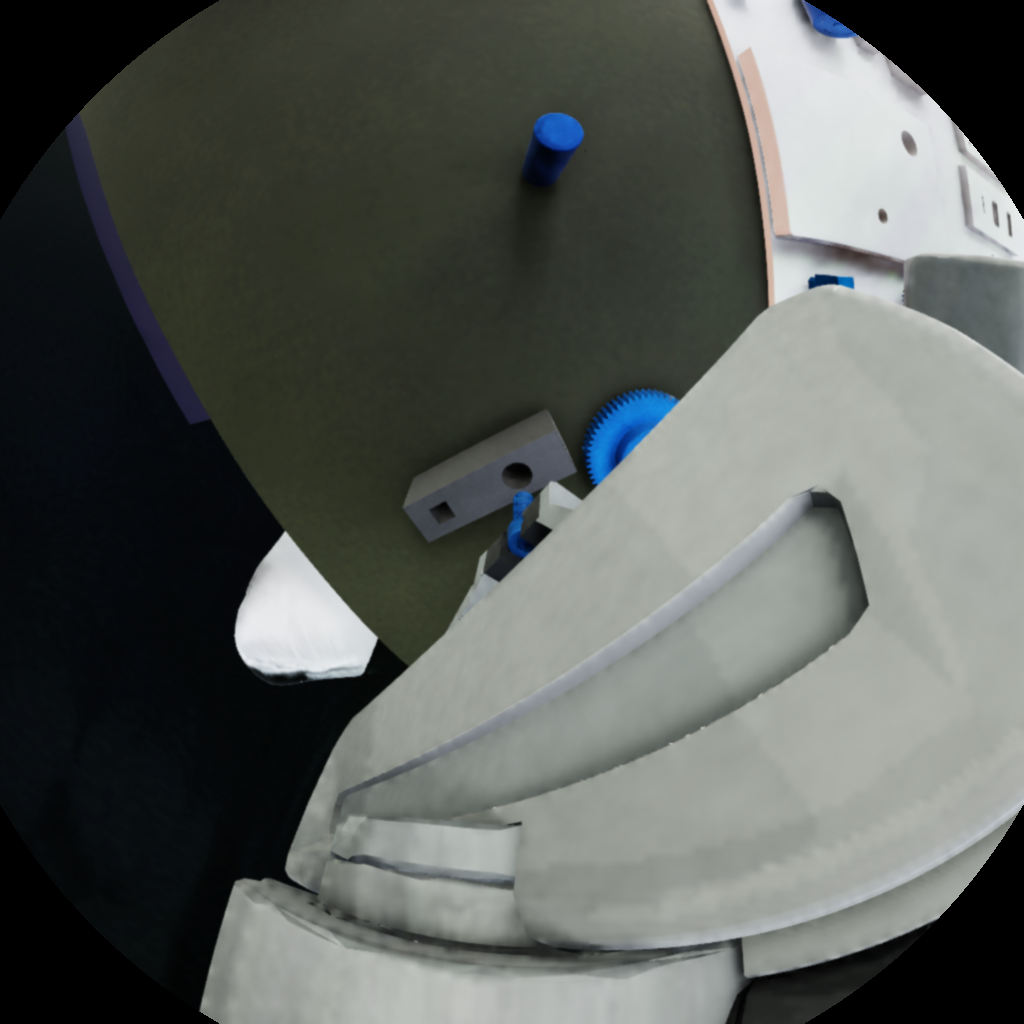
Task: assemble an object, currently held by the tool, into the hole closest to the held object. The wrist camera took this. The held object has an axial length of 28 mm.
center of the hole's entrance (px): (517, 476)
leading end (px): (523, 499)
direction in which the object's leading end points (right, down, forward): [-0.02, -0.55, 0.83]
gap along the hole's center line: 17.4 mm
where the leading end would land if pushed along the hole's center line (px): (520, 479)
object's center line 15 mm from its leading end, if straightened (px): (526, 520)
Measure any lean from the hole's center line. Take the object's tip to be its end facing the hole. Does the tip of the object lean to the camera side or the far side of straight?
It leans to the camera side, by 3°.
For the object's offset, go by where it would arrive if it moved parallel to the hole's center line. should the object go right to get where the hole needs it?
no
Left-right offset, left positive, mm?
-1.3 mm
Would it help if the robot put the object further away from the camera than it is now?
No
